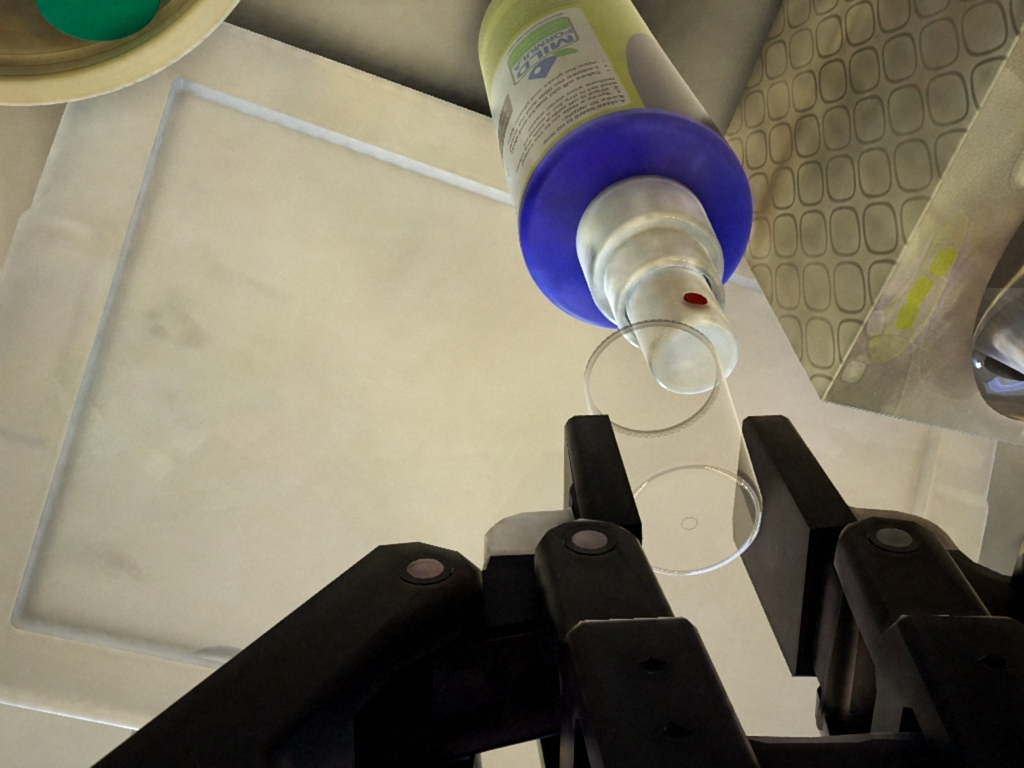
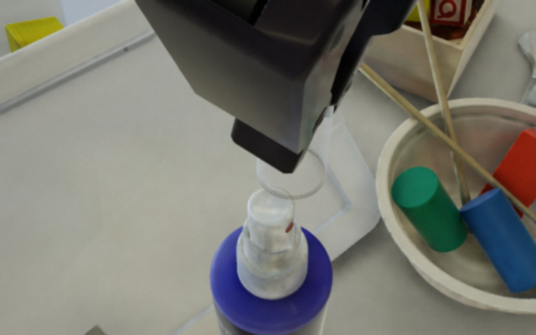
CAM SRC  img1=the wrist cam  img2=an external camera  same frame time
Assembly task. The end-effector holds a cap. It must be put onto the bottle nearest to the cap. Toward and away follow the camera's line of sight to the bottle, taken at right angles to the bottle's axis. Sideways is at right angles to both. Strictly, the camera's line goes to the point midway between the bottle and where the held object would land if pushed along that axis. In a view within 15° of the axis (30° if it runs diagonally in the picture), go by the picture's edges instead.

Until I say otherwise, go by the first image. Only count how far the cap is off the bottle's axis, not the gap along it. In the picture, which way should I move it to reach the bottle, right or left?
right

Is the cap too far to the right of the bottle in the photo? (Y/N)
N

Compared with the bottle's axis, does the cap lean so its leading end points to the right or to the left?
Right

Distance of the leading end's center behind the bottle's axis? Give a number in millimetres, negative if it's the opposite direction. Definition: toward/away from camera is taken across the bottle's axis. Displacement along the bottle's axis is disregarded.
-5.8

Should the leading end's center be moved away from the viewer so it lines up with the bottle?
Yes
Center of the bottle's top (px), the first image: (695, 358)
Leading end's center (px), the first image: (652, 378)
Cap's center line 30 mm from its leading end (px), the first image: (681, 492)
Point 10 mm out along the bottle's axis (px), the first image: (708, 390)
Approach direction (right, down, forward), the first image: [-0.09, -0.54, 0.83]
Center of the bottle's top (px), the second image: (271, 204)
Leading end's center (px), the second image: (291, 171)
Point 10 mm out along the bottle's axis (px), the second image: (271, 188)
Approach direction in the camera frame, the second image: [0.00, 0.58, 0.82]
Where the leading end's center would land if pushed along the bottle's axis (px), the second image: (290, 186)
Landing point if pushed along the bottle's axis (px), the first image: (641, 350)

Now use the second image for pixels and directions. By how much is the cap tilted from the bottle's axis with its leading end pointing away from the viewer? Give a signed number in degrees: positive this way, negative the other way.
-3
